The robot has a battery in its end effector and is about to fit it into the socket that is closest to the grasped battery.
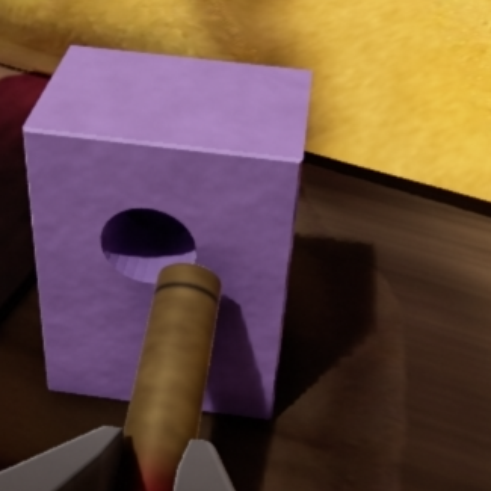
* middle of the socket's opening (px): (148, 246)
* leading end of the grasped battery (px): (191, 273)
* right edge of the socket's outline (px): (195, 259)
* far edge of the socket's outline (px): (139, 281)
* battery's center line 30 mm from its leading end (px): (156, 456)
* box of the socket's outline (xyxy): [100, 207, 196, 283]
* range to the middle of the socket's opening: 14.6 cm
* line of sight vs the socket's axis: 42°
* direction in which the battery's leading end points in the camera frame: [0.13, -0.76, 0.64]
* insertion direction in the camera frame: [0.13, -0.56, 0.82]
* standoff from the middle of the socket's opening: 3 mm
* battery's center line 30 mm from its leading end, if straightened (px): (154, 425)
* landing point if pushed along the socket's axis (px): (194, 260)

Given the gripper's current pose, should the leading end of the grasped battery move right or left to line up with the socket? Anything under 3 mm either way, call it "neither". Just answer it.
left

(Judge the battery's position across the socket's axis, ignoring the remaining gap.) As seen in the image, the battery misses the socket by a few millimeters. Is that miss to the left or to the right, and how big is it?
To the right, 8 mm

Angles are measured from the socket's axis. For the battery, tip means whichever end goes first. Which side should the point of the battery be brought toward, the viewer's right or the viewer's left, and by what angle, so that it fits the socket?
The viewer's right, 3°

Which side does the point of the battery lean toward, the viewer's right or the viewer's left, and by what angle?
The viewer's left, 3°

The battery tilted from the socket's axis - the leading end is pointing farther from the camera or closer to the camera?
closer
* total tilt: 15°
